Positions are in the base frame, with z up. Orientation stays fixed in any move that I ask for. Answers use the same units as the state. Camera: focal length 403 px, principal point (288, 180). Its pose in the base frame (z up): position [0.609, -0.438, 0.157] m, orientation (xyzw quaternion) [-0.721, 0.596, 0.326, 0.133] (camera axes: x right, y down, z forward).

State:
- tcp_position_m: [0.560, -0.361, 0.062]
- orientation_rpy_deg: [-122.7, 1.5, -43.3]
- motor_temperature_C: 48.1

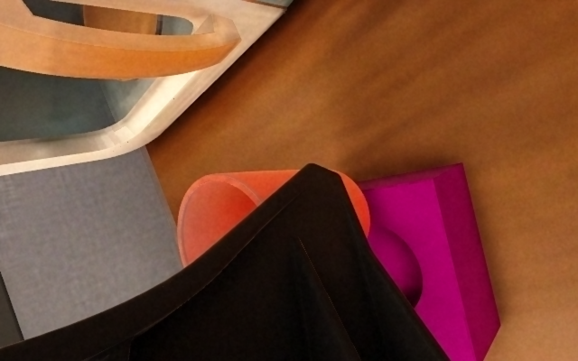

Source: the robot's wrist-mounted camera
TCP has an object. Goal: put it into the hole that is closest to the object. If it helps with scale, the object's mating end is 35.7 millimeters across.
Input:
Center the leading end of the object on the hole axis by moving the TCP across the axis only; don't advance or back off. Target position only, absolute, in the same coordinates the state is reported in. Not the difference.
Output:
[0.540, -0.377, 0.062]

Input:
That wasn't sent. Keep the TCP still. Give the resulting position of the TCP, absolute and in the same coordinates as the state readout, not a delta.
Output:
[0.560, -0.361, 0.062]
